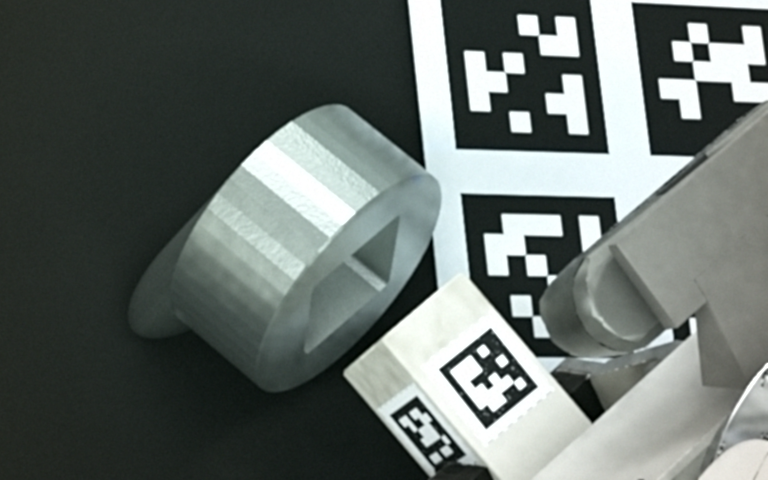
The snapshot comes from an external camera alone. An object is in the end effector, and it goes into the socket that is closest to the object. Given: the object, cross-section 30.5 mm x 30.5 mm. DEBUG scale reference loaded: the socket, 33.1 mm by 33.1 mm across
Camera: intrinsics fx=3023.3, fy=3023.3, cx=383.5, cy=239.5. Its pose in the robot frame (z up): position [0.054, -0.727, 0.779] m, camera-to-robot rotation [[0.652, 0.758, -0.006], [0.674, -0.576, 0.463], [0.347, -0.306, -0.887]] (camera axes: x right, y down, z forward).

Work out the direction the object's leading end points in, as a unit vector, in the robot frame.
[-1.00, 0.02, -0.02]
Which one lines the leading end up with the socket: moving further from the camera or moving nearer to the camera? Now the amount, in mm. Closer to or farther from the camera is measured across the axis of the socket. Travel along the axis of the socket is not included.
Further, 6.6 mm
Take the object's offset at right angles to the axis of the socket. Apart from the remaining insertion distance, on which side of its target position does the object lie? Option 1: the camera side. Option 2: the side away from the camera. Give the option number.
1
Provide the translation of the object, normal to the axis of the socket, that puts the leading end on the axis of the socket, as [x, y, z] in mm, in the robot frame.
[2.2, 2.3, -5.9]
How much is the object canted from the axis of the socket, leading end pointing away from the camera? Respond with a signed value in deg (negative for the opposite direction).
-17
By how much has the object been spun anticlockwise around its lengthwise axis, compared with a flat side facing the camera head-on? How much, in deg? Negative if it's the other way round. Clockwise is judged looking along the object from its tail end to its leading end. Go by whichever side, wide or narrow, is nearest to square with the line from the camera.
-27
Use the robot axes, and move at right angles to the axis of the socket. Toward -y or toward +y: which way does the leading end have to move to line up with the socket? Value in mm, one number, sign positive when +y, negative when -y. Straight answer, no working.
2.3
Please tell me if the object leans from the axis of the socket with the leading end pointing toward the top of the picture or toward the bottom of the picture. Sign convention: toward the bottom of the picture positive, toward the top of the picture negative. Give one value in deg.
-10
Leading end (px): (401, 322)
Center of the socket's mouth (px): (351, 285)
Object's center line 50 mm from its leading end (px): (529, 473)
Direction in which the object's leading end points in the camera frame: [-0.65, -0.76, 0.03]
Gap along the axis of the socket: 18.7 mm
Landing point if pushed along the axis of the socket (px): (347, 277)
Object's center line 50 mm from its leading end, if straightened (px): (549, 444)
